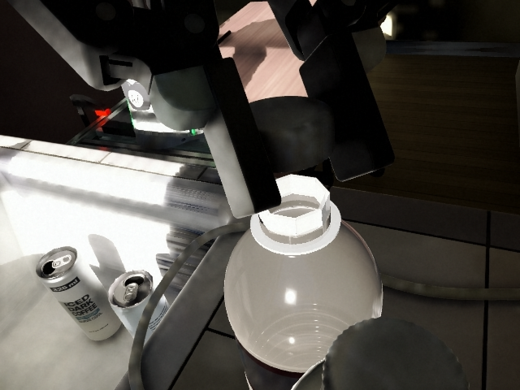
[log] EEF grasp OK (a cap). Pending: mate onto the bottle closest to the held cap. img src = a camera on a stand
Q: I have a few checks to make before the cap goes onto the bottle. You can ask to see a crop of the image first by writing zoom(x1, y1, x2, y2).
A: zoom(170, 100, 380, 310)
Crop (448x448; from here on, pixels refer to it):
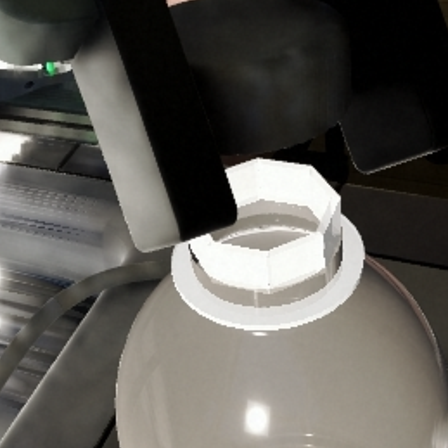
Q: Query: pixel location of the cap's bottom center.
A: (241, 104)
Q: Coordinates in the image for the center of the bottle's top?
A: (261, 204)
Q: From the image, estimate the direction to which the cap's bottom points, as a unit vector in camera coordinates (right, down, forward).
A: [0.10, 0.85, 0.52]
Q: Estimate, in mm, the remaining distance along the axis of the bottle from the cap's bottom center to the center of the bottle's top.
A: 22.7 mm
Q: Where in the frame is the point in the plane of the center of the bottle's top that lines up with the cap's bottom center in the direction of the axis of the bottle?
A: (254, 228)
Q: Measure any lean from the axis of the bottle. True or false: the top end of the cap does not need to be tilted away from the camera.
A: True
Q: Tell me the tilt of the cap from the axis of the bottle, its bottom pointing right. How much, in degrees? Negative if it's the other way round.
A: -1
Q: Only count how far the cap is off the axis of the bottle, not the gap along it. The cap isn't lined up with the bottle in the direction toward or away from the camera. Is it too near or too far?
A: Too near
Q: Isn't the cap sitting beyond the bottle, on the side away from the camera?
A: No
